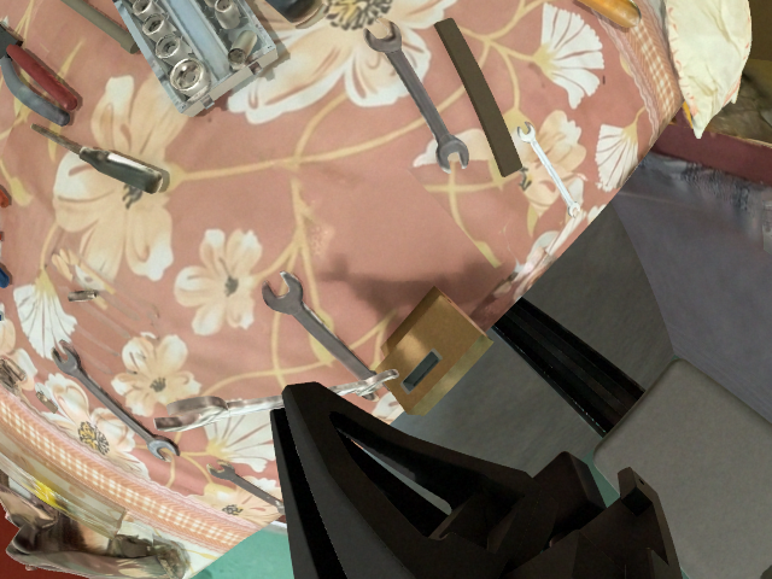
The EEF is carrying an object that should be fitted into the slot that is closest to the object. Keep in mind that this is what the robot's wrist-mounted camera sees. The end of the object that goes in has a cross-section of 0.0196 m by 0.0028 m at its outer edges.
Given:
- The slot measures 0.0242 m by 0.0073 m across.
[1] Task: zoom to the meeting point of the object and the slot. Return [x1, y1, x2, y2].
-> [310, 290, 470, 450]
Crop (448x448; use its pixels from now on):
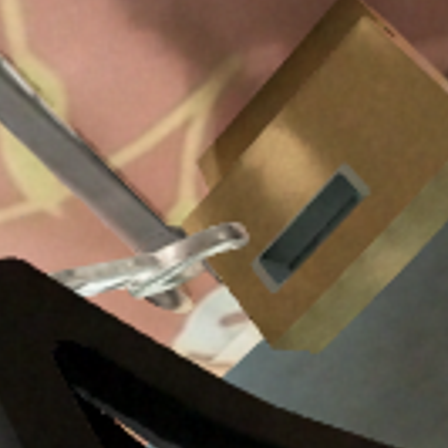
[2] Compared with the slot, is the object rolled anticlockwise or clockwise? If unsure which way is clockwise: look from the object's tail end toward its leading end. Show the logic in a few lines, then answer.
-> Across its leading end, its midline runs from (215, 245) to (223, 260)
Matched to the slot, that would run from (213, 247) to (225, 259)
So it's rolled about 16° clockwise
Final answer: Clockwise
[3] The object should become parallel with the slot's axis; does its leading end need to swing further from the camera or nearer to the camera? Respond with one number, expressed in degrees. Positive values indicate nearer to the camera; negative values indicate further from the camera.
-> 6
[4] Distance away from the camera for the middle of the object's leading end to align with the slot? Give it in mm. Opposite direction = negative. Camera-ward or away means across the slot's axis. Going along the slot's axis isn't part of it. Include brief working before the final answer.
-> Leading end at (219, 253), slot at (308, 229)
Gap along the axis ≈ 31.8 mm
Pushed straight in, it lands at (315, 275)
Its miss has a component of 18.6 px nearer to the camera
Scale that way ≈ 4.56 px/mm
Offset = 18.6 / 4.56 = 4.1 mm
Final answer: 4.1
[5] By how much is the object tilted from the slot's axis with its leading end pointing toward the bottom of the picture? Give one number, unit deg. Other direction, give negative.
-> -14
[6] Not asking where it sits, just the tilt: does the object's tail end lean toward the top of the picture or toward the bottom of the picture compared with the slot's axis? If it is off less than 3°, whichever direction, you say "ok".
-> Down
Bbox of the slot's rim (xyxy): [257, 170, 362, 286]
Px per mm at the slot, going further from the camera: 4.5
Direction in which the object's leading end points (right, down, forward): [0.53, 0.10, 0.84]
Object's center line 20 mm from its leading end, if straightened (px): (140, 234)
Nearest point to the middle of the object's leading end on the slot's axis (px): (213, 199)
